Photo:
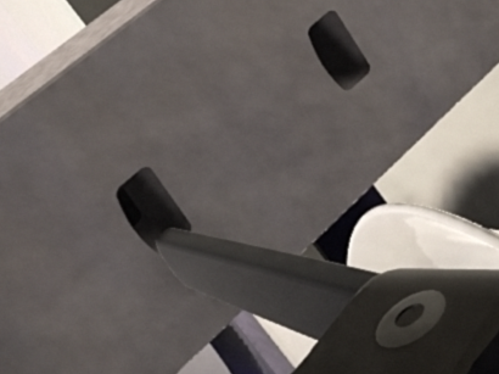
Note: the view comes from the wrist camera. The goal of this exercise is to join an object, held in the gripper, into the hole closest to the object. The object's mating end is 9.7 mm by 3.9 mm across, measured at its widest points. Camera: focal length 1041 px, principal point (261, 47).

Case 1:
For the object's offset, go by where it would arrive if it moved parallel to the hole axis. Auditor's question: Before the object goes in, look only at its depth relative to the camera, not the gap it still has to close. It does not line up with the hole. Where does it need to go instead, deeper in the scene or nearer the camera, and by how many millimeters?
Deeper in the scene, 5 mm

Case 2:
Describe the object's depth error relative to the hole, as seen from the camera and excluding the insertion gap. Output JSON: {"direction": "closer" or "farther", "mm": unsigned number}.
{"direction": "closer", "mm": 5}

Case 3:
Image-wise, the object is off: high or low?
Low

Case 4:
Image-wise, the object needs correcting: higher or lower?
Higher
